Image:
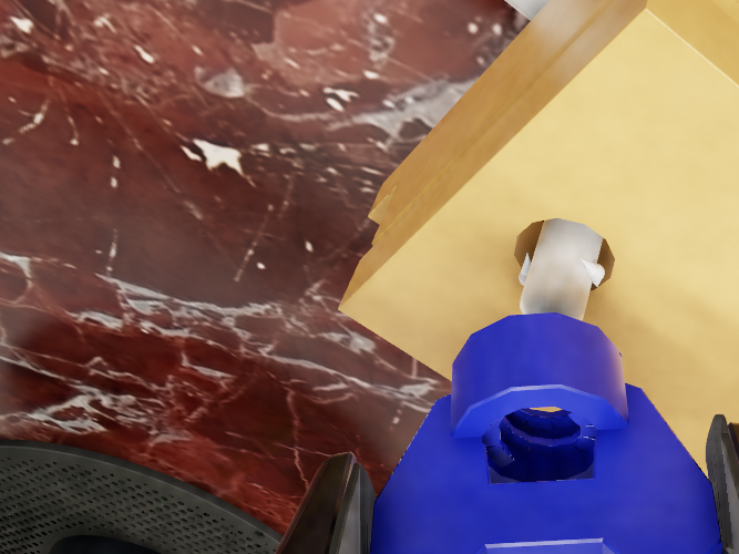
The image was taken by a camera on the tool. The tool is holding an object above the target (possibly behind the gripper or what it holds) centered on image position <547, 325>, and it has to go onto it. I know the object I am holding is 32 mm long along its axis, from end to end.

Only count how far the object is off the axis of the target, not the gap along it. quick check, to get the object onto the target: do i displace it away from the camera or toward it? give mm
away from the camera, 4.7 mm
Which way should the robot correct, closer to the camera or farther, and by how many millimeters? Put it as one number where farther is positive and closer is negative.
+4.7 mm
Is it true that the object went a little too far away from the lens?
No
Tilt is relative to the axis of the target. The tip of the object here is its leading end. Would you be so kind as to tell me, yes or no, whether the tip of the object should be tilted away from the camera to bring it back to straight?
No
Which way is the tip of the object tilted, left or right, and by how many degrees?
Left, 13 degrees
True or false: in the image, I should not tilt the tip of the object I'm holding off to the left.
True
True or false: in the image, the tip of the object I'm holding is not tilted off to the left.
False
